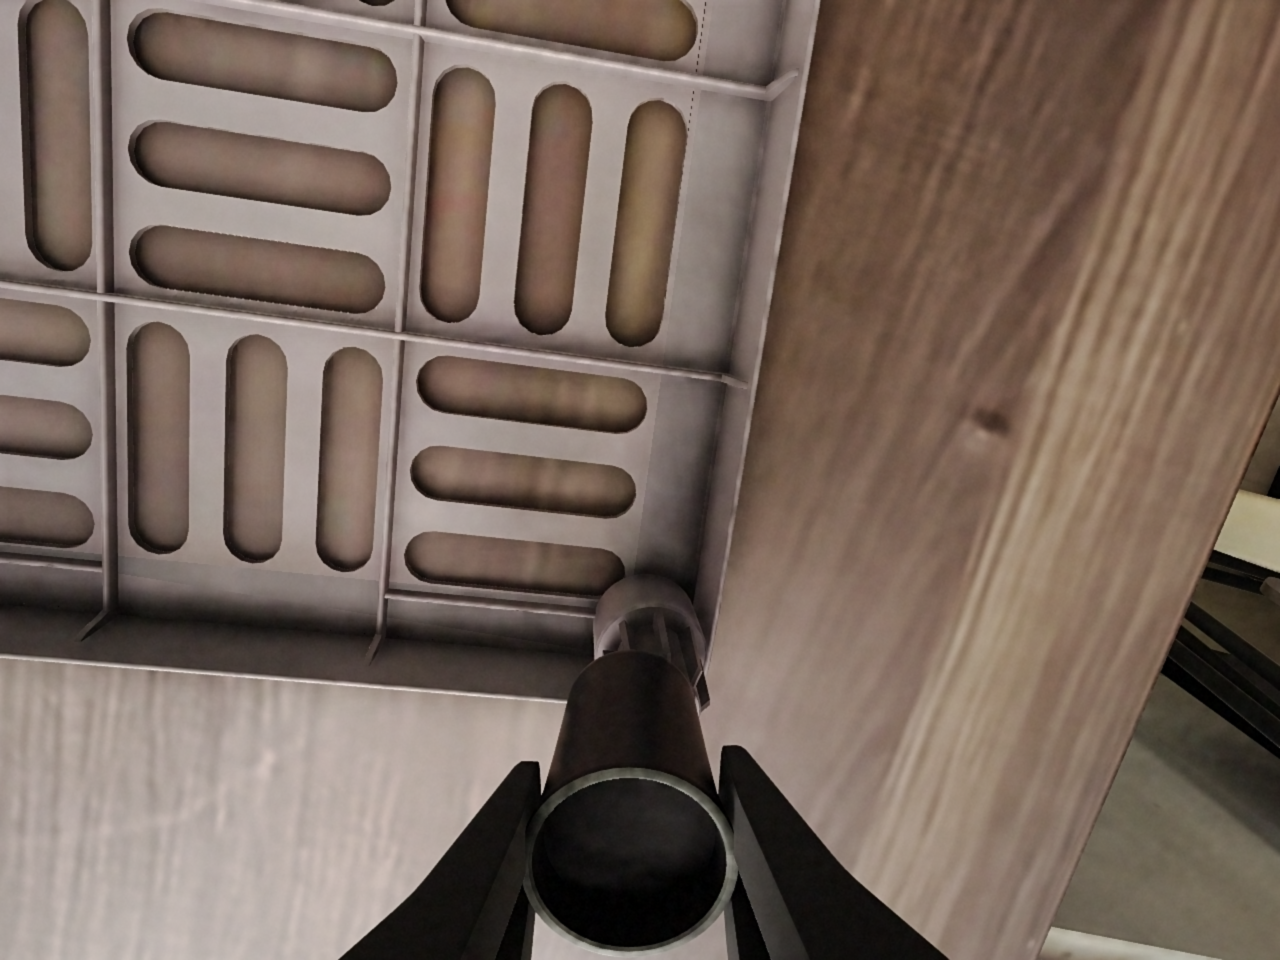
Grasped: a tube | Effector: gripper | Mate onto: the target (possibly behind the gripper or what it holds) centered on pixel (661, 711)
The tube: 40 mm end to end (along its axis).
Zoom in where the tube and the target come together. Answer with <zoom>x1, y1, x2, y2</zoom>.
<zoom>480, 580, 850, 950</zoom>
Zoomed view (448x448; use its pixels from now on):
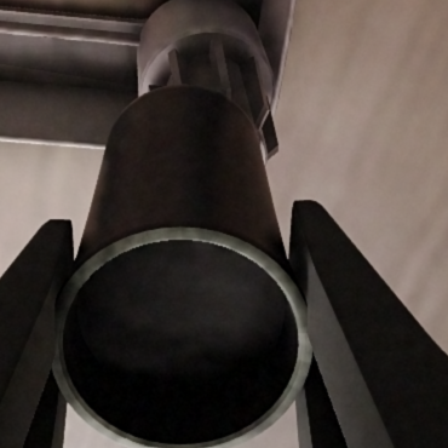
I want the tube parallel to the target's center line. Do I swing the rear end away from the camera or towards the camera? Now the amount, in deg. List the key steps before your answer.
If it were straight, the tube would be seen about 30° from end-on
It's seen about 29° from end-on
Its rear end leans 30 - 29 = 1° towards the camera, so its leading end points away from the camera
So: 1° away
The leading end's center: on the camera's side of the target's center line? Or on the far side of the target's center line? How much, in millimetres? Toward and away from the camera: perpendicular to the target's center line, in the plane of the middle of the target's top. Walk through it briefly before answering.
Leading end at (183, 150), target at (220, 159)
Gap along the axis ≈ 1.4 mm
Pushed straight on, it lands at (182, 145)
Its miss has a component of 20.8 px towards the camera
Scale that way ≈ 6.02 px/mm
Offset = 20.8 / 6.02 = 3.5 mm
So: 3.5 mm to the camera's side
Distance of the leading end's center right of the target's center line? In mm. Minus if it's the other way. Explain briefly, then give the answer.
Leading end at (183, 150), target at (220, 159)
Gap along the axis ≈ 1.4 mm
Pushed straight on, it lands at (182, 145)
Its miss has a component of 34.6 px left
Scale that way ≈ 6.66 px/mm
Offset = 34.6 / 6.66 = 5.2 mm
So: -5.2
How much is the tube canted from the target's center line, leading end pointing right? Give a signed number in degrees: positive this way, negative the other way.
4
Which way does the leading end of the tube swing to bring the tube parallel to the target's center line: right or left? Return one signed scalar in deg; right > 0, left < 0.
-4
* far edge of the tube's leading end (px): (195, 218)
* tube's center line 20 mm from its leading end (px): (182, 231)
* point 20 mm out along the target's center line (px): (237, 241)
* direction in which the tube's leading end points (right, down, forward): [0.00, -0.21, 0.98]
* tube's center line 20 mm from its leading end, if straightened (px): (194, 232)
